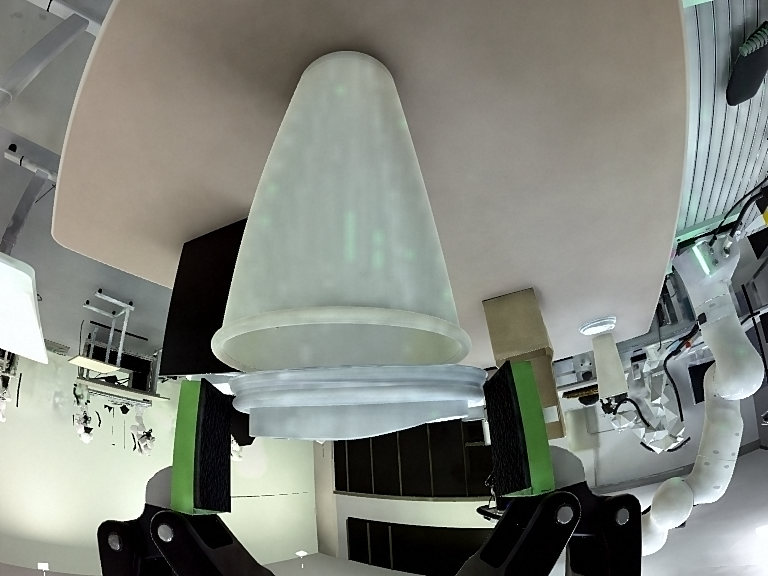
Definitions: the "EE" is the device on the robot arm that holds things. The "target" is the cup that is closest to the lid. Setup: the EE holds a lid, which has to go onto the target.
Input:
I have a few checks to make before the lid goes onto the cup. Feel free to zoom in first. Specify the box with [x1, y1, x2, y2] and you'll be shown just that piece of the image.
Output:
[130, 116, 590, 576]
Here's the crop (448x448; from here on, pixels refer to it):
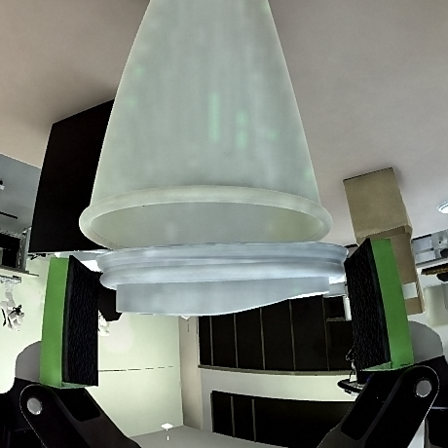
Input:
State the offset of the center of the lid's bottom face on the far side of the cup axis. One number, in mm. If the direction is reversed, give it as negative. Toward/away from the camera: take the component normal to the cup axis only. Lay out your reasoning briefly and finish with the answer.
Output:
Leading end at [222, 265], cup at [206, 242]
Gap along the axis ≈ 7.6 mm
Pushed straight on, it lands at [221, 246]
Its miss has a component of 4.5 px further from the camera
Scale that way ≈ 0.59 px/mm
Offset = 4.5 / 0.59 = 7.6 mm
So: 7.6
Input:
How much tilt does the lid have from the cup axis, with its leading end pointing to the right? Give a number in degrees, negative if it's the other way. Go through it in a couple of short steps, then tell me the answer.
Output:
Leading end at [222, 265]
10 mm back along its center line: [223, 292]
If it were straight, that would be at [223, 292]
The difference has a component of 0.3 px to the right
At about 2.73 px/mm, that's 0.3 / 2.73 = 0.1 mm
Its back end leans asin(0.1 / 10) = 1° that way, so its leading end points to the left
So: -1
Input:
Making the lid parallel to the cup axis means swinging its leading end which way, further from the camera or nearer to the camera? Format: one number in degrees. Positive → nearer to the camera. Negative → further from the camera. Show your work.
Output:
If it were straight, the lid would be seen about 81° from end-on
It's seen about 83° from end-on
Its back end leans 83 - 81 = 2° further from the camera, so its leading end points nearer to the camera
So: -2
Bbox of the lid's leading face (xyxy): [95, 240, 348, 277]
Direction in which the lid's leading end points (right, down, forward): [-0.06, -0.91, 0.41]
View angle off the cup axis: 77°
